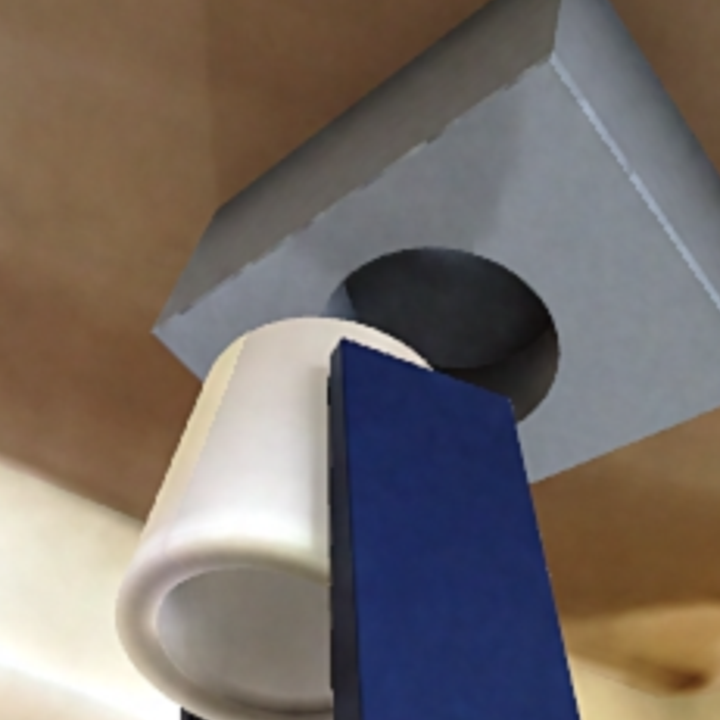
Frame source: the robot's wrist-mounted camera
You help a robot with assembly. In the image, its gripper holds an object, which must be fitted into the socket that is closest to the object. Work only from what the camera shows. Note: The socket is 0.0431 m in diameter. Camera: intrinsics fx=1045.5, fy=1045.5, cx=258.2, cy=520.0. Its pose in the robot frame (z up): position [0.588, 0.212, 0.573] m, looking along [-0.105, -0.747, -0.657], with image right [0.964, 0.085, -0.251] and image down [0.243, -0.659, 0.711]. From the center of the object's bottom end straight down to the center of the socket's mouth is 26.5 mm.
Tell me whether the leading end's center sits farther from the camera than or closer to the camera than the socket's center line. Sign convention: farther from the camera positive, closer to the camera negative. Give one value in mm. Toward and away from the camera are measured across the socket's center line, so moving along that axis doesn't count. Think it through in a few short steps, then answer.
Leading end at (327, 423), socket at (435, 353)
Gap along the axis ≈ 26.5 mm
Pushed straight in, it lands at (358, 327)
Its miss has a component of 5.5 px closer to the camera
Scale that way ≈ 4.49 px/mm
Offset = 5.5 / 4.49 = 1.2 mm
=> -1.2
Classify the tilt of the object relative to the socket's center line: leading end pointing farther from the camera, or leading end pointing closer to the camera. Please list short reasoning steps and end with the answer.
If it were straight, the object would be seen about 43° from end-on
It's seen about 41° from end-on
Its tail end leans 43 - 41 = 2° closer to the camera, so its leading end points farther from the camera
=> Farther
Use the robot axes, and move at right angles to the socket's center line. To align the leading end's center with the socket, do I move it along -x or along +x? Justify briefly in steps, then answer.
Move right ≈ 14.5 mm, along [1.00, -0.03, 0.00]
Move farther from the camera ≈ 1.2 mm, along [-0.03, -1.00, 0.00]
x: 14.5 × 1.0 + 1.2 × -0.03 = 14.5 mm
=> +x
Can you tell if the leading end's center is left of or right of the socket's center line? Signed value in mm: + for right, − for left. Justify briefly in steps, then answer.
Leading end at (327, 423), socket at (435, 353)
Gap along the axis ≈ 26.5 mm
Pushed straight in, it lands at (358, 327)
Its miss has a component of 80.9 px left
Scale that way ≈ 5.57 px/mm
Offset = 80.9 / 5.57 = 14.5 mm
=> -14.5
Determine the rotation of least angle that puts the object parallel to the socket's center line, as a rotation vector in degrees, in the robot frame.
[2, -2, 0]
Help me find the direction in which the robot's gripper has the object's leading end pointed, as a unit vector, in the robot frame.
[-0.03, -0.03, -1.00]
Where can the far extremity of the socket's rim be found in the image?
(408, 438)
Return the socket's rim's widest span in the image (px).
243
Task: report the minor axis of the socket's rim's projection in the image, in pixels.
194
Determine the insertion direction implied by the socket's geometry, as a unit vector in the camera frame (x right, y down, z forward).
[0.25, -0.71, 0.66]
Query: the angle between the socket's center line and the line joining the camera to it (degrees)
38
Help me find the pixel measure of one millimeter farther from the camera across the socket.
4.5
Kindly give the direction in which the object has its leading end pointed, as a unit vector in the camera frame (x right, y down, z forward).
[0.22, -0.70, 0.69]
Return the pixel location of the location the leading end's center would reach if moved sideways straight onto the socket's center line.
(412, 451)
